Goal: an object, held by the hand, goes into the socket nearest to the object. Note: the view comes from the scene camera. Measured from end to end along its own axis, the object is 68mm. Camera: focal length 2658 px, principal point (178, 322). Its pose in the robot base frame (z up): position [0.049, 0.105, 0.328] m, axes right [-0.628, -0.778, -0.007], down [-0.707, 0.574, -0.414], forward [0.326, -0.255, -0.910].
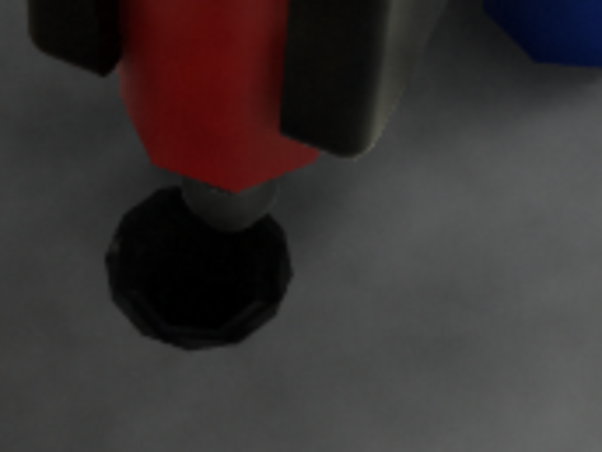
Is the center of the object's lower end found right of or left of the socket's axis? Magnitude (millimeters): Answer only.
right, 2.5 mm
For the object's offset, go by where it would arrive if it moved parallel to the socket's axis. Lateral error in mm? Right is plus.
2.5 mm
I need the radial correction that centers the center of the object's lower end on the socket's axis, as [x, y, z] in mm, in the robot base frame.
[-2.1, 5.0, 0.0]
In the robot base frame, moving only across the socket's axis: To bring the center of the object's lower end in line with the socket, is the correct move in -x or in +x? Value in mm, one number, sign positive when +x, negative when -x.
-2.1
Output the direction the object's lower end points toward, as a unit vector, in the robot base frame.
[-0.02, 0.01, -1.00]
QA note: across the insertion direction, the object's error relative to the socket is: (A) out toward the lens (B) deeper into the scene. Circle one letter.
B
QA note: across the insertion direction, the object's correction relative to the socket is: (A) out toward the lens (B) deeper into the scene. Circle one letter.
A
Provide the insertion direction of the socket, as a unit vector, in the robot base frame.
[0.00, 0.00, -1.00]
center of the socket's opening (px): (198, 265)
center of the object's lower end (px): (229, 206)
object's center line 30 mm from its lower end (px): (233, 9)
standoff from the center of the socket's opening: 1.2 mm
